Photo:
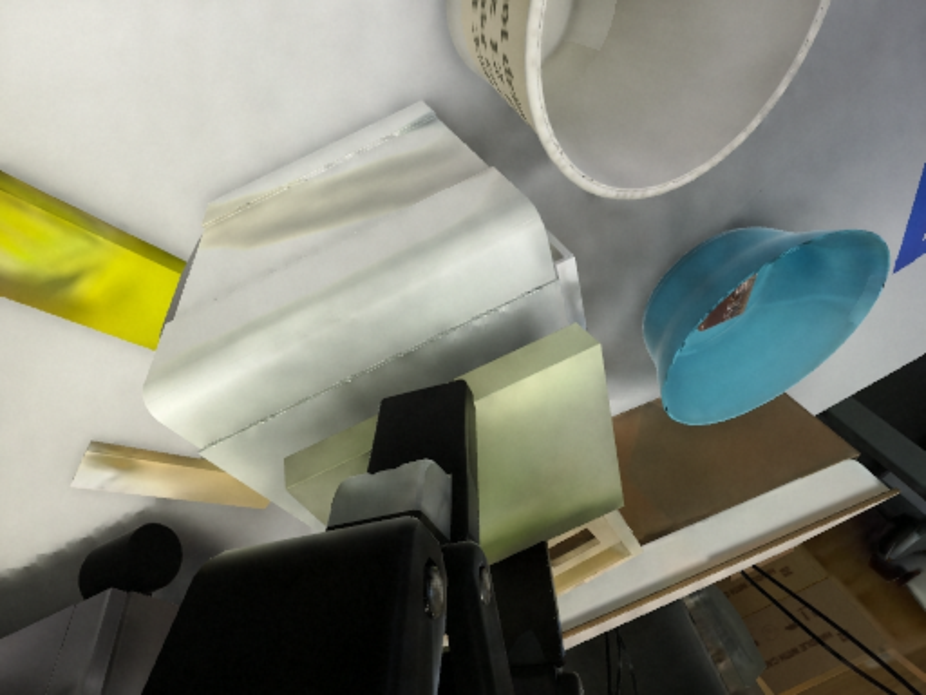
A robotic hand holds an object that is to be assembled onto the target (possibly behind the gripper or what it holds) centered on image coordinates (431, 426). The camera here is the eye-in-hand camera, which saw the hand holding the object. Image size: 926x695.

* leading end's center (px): (473, 472)
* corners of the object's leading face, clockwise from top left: (274, 462), (576, 321), (613, 479), (403, 575)
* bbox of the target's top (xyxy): [184, 257, 603, 541]
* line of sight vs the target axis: 52 deg
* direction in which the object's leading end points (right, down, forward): [-0.25, -0.58, 0.78]
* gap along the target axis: 22.9 mm
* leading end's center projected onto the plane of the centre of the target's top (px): (452, 415)

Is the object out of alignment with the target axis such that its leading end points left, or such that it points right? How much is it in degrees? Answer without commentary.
1 deg right

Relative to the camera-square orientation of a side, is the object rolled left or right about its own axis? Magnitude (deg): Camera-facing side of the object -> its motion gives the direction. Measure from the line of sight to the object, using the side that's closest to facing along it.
8 deg left

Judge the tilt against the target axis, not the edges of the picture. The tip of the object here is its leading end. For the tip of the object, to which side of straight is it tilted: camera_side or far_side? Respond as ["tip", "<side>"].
["tip", "far_side"]

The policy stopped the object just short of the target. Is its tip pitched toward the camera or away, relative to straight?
Its tip is pitched away from the camera.
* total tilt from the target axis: 5 deg
